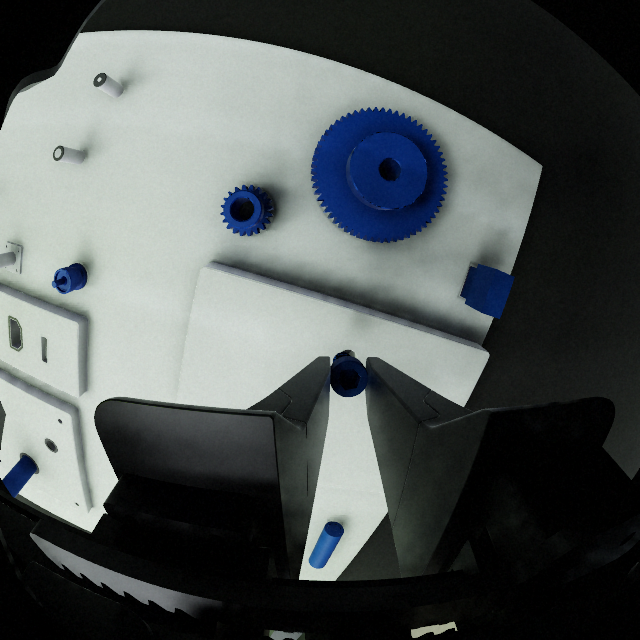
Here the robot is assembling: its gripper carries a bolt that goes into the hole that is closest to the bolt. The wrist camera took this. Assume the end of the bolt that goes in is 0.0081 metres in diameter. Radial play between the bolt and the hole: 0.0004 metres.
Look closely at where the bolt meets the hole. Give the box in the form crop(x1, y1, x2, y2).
crop(290, 270, 410, 390)
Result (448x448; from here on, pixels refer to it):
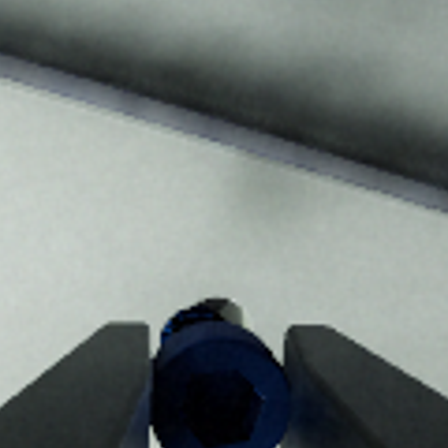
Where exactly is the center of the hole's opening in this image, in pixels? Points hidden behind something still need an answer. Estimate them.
[215, 331]
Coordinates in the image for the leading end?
[195, 341]
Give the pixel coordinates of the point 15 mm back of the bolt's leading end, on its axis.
[207, 373]
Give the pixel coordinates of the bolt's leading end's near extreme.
[183, 306]
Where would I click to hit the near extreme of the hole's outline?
[204, 300]
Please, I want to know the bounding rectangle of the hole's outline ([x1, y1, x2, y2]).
[179, 298, 250, 364]
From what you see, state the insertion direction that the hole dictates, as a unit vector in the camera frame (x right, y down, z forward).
[-0.07, -0.30, 0.95]
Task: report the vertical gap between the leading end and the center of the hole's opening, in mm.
15.8
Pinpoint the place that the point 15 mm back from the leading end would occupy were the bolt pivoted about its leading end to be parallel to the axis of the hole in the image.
[216, 404]
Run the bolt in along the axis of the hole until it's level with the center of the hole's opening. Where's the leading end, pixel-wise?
[177, 287]
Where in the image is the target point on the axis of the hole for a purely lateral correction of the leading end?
[236, 388]
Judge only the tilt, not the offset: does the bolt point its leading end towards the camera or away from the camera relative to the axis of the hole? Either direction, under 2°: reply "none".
away
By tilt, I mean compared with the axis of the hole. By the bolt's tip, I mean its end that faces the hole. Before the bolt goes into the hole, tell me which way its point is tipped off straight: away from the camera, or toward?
Away
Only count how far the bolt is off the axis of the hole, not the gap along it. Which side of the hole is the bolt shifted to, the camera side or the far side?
The camera side, 7.3 mm.
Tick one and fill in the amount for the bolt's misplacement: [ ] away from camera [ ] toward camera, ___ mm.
Toward camera, 7.3 mm
